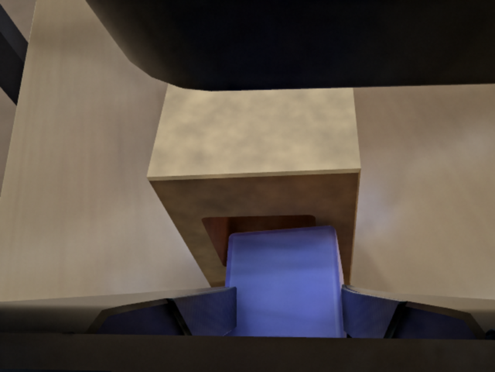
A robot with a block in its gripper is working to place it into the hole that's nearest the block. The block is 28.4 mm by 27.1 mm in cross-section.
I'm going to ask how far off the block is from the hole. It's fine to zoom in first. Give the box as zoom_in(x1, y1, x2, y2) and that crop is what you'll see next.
zoom_in(180, 122, 430, 372)
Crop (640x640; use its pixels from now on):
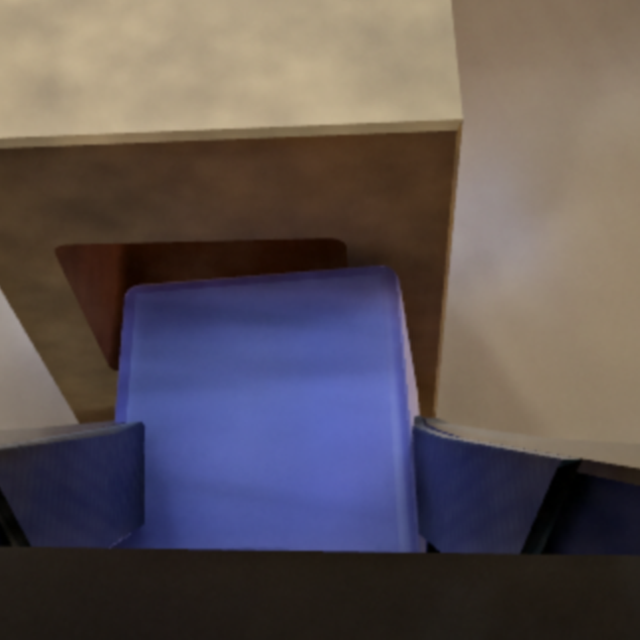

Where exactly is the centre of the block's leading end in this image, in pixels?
x=279, y=336

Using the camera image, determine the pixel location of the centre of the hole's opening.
x=214, y=312

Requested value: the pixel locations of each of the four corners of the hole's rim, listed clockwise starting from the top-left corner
x=50, y=244, x=346, y=237, x=353, y=370, x=111, y=371

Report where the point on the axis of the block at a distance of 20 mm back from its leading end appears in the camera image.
x=280, y=522

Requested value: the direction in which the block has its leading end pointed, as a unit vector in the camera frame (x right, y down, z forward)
[0.05, -0.81, 0.58]

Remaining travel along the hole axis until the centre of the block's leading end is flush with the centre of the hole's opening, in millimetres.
0.8 mm

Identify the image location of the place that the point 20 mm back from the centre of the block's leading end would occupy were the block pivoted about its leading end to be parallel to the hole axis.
x=277, y=523

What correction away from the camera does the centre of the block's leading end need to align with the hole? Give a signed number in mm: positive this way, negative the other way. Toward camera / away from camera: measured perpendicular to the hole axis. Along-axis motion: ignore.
-3.3

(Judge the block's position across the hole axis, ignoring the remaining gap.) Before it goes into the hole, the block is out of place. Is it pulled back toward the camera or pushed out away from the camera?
Pushed out

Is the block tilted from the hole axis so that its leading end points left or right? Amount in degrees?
left, 1°

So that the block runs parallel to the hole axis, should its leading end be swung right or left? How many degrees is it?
right, 1°

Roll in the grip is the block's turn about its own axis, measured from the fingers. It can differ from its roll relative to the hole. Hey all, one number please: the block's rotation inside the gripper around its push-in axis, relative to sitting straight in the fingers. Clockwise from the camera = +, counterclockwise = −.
-9°

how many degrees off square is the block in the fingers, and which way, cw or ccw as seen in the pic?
9° ccw

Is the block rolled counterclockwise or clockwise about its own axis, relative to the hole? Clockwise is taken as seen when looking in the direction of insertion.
counterclockwise

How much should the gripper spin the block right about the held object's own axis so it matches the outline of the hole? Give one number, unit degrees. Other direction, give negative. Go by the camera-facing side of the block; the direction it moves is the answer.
5

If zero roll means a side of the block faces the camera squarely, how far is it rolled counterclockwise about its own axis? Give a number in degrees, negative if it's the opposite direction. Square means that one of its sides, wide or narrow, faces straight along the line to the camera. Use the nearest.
9

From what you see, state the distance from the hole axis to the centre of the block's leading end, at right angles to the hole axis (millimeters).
7.7 mm
